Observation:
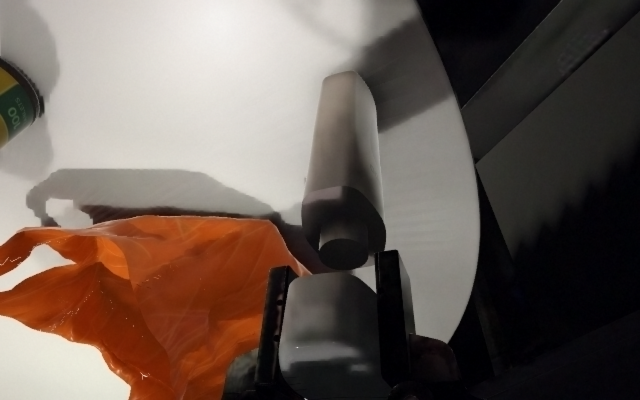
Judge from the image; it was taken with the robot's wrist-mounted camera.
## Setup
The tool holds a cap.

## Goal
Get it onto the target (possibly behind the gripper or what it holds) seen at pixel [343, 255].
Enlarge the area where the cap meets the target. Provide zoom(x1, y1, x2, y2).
zoom(230, 140, 490, 400)
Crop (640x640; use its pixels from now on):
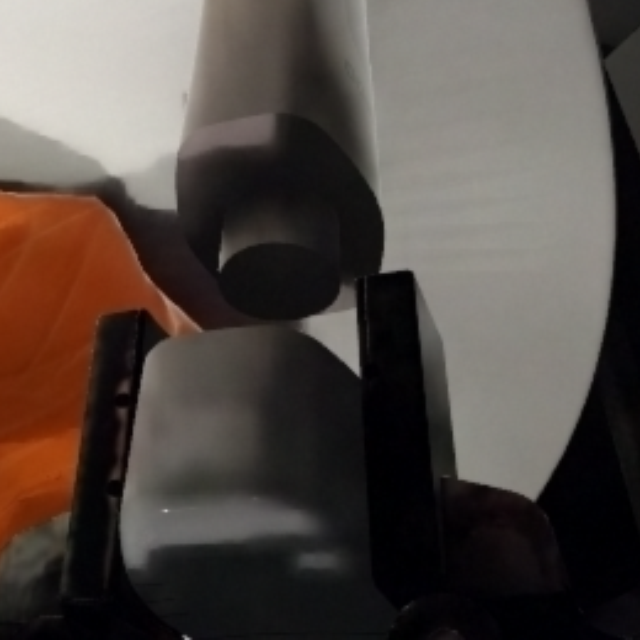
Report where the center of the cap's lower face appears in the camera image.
[272, 432]
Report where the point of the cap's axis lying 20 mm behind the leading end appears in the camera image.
[263, 589]
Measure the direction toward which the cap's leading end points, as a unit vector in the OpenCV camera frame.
[0.09, -0.68, 0.73]
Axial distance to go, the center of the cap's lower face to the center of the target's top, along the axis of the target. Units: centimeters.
2.3 cm
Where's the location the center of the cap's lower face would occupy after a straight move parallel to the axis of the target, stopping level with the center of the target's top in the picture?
[279, 291]
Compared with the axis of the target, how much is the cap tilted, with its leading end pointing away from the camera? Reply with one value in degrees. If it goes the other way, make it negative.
-1
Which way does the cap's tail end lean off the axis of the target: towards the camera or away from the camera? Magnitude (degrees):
Away, 1°
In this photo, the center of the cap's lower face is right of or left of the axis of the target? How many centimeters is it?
0.0 cm
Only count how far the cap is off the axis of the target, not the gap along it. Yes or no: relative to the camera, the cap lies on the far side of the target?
Yes
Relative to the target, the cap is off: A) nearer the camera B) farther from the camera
B
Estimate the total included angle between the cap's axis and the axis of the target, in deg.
1°
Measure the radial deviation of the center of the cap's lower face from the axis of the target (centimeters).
0.2 cm
